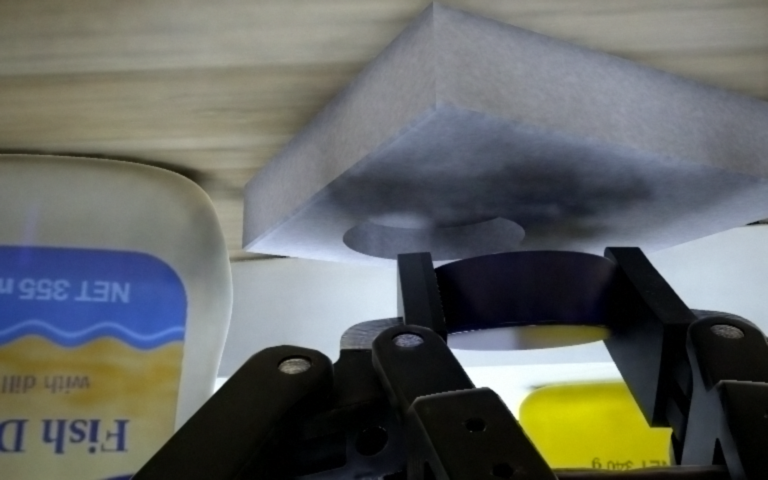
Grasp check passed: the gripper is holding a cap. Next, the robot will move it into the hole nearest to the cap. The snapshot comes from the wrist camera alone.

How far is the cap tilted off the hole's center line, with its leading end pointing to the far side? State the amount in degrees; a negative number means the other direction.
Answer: 0

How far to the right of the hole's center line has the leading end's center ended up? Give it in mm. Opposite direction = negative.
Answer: 18.4

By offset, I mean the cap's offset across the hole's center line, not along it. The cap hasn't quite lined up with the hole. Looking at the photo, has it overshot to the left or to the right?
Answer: It has overshot to the right.

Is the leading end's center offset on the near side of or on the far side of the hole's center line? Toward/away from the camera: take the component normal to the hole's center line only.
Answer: Near side

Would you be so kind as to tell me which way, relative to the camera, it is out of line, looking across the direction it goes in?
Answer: Toward the camera
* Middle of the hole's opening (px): (433, 239)
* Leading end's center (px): (518, 273)
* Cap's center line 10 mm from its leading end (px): (522, 319)
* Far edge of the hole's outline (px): (438, 260)
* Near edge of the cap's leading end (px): (523, 250)

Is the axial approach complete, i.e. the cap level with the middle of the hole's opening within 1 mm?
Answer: No
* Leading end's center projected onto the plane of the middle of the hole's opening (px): (515, 230)
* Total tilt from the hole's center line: 1°
